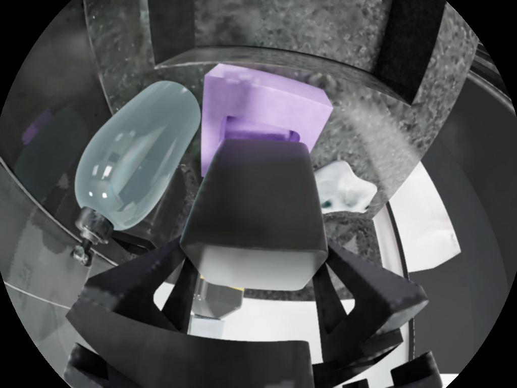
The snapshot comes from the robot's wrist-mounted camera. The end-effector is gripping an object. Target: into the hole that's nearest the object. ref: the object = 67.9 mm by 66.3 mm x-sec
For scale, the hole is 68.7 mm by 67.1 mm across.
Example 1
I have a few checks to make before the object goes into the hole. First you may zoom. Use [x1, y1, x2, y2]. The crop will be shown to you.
[70, 30, 370, 330]
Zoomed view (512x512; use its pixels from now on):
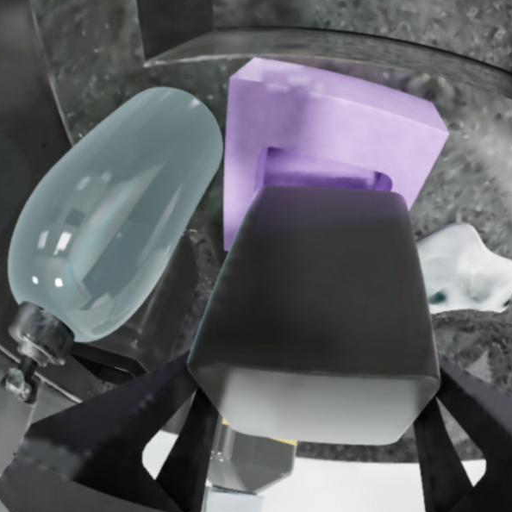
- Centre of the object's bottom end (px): [328, 245]
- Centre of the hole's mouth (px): [314, 210]
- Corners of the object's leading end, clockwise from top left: [252, 184], [409, 192], [386, 294], [267, 287]
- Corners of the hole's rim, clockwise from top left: [259, 144], [397, 177], [356, 262], [249, 239]
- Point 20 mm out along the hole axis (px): [310, 235]
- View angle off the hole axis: 39.9°
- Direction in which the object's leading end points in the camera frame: [0.07, -0.72, 0.69]
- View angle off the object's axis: 40.2°
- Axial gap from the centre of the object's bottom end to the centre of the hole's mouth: 25.2 mm
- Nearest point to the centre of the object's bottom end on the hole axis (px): [309, 243]
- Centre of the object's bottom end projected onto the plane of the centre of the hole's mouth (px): [331, 212]
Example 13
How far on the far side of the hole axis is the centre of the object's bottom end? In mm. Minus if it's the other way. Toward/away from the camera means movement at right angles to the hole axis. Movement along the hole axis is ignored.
0.3
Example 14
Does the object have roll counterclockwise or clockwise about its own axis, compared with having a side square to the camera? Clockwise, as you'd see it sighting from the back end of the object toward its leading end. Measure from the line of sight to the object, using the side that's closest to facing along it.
Counterclockwise
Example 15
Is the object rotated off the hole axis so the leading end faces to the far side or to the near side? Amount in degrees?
Far side, 5.8°
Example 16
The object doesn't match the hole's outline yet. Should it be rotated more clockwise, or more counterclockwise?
It should be rotated more clockwise.
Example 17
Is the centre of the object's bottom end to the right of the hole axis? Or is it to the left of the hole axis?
Right
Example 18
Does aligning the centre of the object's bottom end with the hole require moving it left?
Yes
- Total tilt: 5.8°
